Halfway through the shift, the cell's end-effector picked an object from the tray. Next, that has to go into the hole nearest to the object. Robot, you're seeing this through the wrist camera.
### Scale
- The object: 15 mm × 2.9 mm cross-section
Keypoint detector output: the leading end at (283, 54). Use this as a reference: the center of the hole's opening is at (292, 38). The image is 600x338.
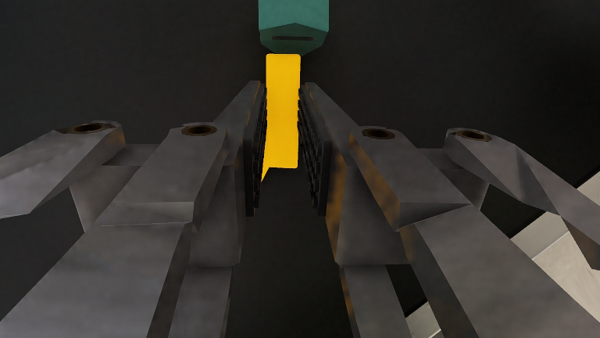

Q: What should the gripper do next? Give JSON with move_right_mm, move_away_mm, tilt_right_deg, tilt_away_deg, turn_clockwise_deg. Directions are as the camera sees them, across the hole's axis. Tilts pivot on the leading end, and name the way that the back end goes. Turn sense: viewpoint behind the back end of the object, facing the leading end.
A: {"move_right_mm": 4.2, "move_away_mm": -6.6, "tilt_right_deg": 1, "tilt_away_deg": -9, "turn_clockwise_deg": 9}

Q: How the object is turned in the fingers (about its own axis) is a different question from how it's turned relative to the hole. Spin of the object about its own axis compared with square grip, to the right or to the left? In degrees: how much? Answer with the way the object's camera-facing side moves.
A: 9° left
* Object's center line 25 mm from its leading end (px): (282, 112)
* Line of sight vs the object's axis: 82°
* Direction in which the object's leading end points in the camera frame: [0.03, -0.97, -0.23]

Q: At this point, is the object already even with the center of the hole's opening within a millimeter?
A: No
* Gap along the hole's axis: 4.5 mm
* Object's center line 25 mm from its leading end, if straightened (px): (283, 111)
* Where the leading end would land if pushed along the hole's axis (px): (283, 43)
